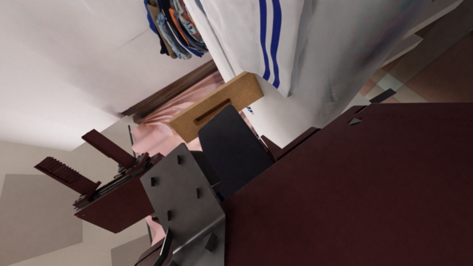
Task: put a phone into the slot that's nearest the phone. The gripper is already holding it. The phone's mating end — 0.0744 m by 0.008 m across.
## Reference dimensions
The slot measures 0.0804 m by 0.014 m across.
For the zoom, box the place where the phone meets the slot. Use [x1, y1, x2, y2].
[120, 60, 260, 200]
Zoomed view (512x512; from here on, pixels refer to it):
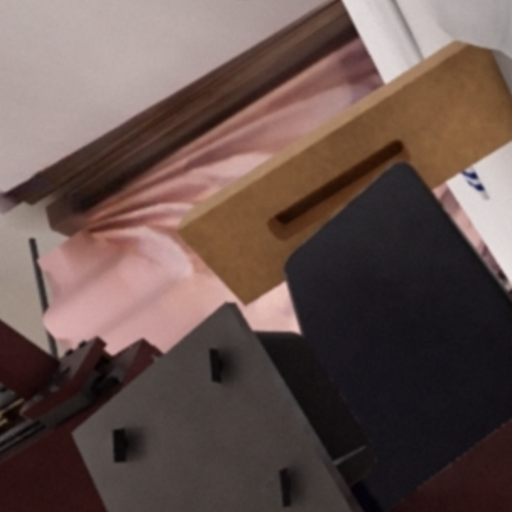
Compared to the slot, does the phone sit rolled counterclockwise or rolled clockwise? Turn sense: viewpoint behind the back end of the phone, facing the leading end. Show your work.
Across its leading end, its midline runs from [290, 261] to [399, 164]
Matched to the slot, that would run from [281, 254] to [406, 172]
So it's rolled about 10° counterclockwise
So: Counterclockwise
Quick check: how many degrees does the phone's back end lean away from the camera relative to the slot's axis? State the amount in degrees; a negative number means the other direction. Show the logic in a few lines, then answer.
If it were straight, the phone would be seen about 21° from end-on
It's seen about 36° from end-on
Its back end leans 36 - 21 = 15° away from the camera, so its leading end points towards the camera
So: +15
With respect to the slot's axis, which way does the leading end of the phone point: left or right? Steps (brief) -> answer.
Leading end at [343, 213]
50 mm back along its center line: [378, 284]
If it were straight, that would be at [353, 262]
The difference has a component of 20.9 px right
At about 2.74 px/mm, that's 20.9 / 2.74 = 7.6 mm
Its back end leans asin(7.6 / 50) = 9° that way, so its leading end points left
So: Left
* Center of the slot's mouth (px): [339, 191]
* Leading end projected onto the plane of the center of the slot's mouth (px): [339, 190]
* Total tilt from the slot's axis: 17°
